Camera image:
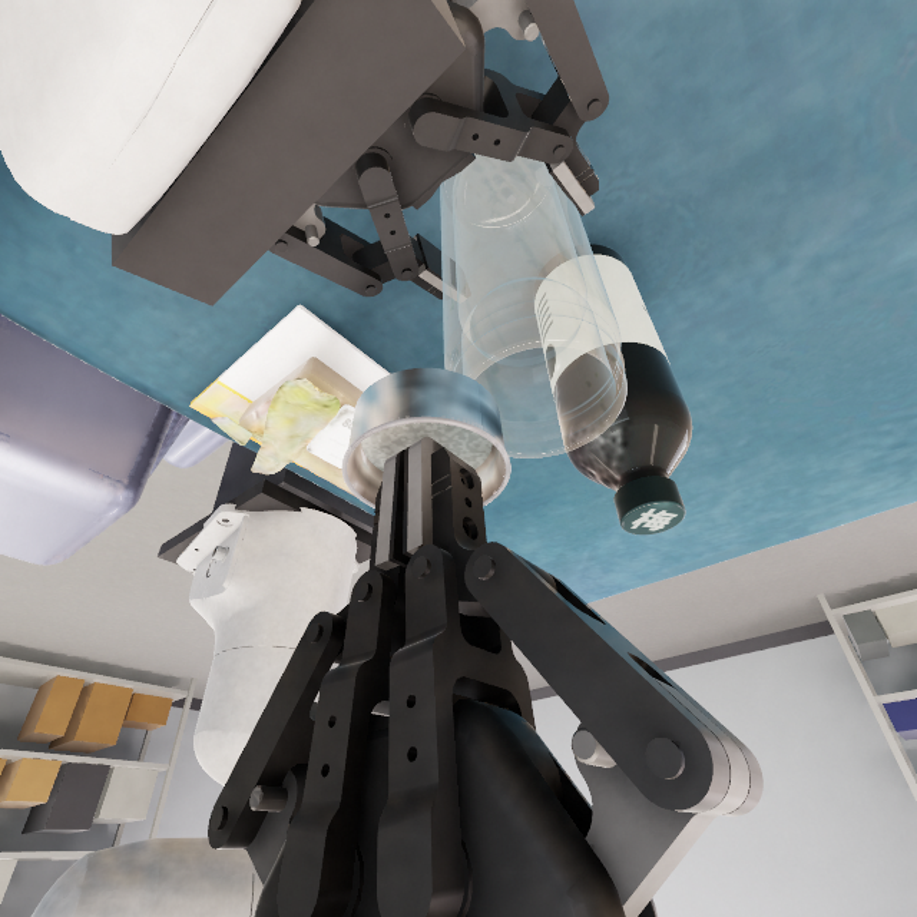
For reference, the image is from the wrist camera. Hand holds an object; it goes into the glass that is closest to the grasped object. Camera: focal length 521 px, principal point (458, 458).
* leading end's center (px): (427, 421)
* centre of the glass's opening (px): (539, 406)
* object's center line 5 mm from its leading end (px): (427, 433)
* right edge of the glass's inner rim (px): (616, 399)
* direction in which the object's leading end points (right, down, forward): [-0.03, -0.79, 0.61]
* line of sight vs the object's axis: 48 degrees
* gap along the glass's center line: 13.0 mm
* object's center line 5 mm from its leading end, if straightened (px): (427, 433)
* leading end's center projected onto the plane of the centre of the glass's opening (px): (427, 393)
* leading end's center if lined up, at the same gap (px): (544, 434)

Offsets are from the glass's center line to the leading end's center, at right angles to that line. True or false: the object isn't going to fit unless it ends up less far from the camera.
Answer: False

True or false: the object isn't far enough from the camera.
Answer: True

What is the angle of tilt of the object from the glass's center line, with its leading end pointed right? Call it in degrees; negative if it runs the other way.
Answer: 0

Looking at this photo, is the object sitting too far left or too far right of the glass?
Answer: It's sitting too far left.

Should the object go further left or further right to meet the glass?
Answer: right
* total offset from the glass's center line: 40.5 mm
